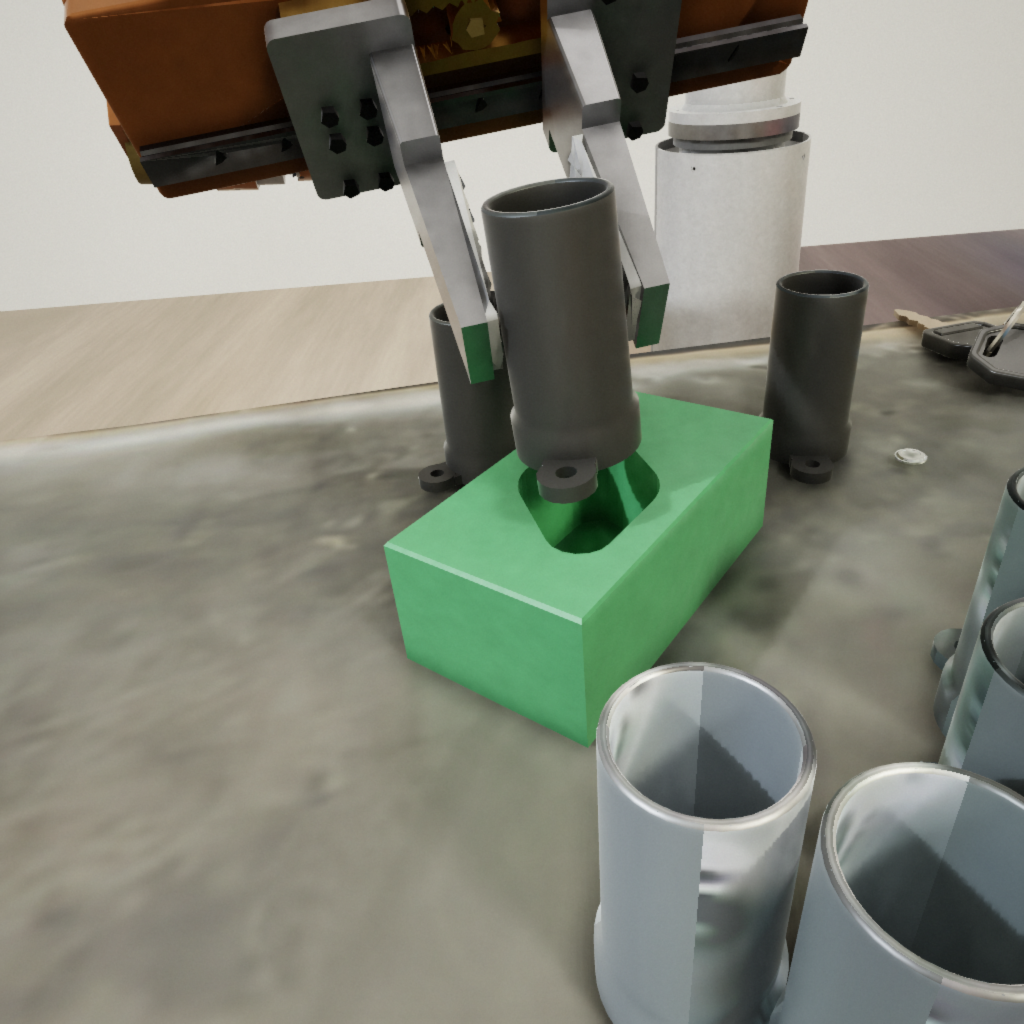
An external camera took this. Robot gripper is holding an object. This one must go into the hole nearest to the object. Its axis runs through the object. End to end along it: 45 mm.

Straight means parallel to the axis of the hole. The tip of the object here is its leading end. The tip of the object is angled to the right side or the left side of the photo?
It is angled to the right side.
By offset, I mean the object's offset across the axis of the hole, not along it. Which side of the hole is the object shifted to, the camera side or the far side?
The camera side, 0.6 mm.
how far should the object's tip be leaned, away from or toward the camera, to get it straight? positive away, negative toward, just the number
-2°
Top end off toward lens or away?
toward
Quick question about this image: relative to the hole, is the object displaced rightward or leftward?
It's displaced leftward.
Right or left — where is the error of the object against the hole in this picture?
Left
